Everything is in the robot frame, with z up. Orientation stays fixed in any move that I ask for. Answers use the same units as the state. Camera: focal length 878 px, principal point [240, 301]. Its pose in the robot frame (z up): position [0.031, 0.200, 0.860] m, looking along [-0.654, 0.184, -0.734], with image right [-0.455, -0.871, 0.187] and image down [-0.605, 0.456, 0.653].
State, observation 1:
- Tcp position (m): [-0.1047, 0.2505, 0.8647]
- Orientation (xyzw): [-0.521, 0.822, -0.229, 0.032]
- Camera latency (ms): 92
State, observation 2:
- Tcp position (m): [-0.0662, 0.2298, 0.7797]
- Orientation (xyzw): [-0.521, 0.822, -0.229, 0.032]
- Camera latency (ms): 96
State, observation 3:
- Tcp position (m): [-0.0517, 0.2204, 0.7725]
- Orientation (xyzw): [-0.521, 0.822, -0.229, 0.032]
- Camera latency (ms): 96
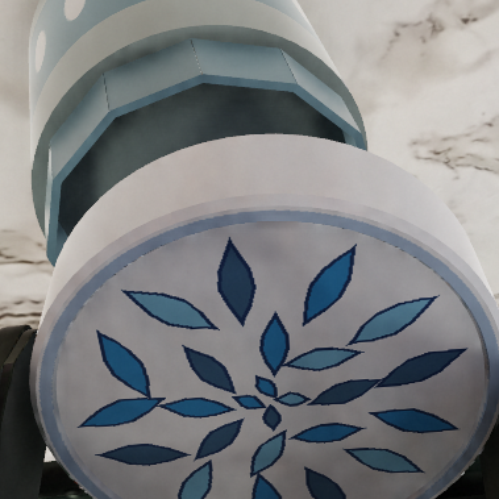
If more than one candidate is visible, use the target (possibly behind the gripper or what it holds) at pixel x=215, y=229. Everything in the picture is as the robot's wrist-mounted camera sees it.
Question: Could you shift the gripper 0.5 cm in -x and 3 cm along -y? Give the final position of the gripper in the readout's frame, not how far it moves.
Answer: [-0.0567, 0.1904, 0.7725]
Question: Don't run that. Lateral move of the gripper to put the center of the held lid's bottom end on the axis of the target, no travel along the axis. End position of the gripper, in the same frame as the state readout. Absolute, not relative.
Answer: [-0.0505, 0.2232, 0.7725]
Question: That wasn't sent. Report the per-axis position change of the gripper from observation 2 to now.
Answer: [0.0145, -0.0094, -0.0072]
